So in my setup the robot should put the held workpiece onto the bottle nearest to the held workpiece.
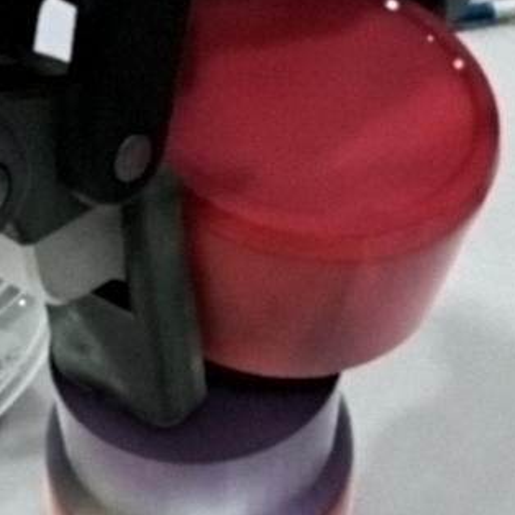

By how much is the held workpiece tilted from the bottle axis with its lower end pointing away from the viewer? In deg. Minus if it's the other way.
5
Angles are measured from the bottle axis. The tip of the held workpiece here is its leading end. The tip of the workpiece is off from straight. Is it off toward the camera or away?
away
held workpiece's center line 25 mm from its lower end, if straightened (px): (284, 80)
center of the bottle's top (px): (198, 339)
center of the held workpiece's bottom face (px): (277, 225)
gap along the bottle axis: 11 mm
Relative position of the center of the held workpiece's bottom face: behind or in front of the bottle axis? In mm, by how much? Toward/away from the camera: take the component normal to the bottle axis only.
behind, 12 mm
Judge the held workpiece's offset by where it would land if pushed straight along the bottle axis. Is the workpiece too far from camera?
Yes
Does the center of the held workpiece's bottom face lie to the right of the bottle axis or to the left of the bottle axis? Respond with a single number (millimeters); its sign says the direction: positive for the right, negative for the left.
11
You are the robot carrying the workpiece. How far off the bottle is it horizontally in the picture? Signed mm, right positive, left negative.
+11 mm
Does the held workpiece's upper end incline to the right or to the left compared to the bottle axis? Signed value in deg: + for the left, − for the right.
-7
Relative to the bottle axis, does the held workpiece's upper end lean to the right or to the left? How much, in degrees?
right, 7 degrees
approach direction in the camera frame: [-0.08, 0.69, 0.72]
